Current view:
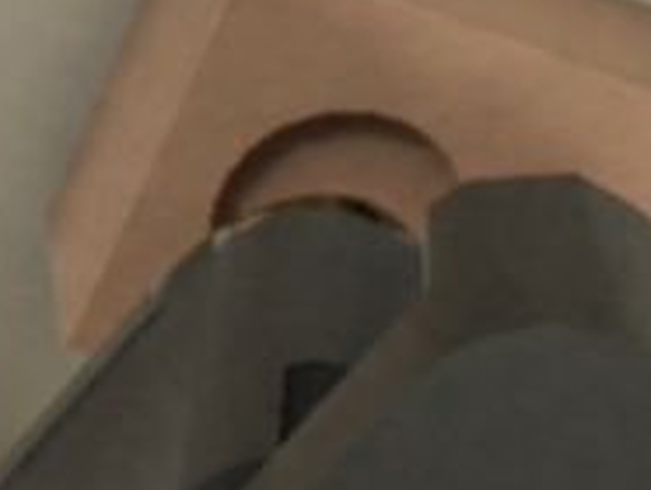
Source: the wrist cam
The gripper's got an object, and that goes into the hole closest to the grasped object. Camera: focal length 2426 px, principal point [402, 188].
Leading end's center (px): [304, 292]
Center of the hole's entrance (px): [338, 226]
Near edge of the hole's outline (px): [305, 117]
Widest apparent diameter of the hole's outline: 260 px
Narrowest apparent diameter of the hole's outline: 221 px
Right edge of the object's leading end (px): [419, 251]
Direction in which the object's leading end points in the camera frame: [-0.28, -0.59, 0.76]
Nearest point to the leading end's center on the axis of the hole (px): [356, 281]
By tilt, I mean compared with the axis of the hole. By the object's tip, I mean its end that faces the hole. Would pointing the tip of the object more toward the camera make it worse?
Yes
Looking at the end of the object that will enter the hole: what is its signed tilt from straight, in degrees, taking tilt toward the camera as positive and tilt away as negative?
8.9°
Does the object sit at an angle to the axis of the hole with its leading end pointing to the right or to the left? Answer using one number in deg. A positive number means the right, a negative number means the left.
-3.7
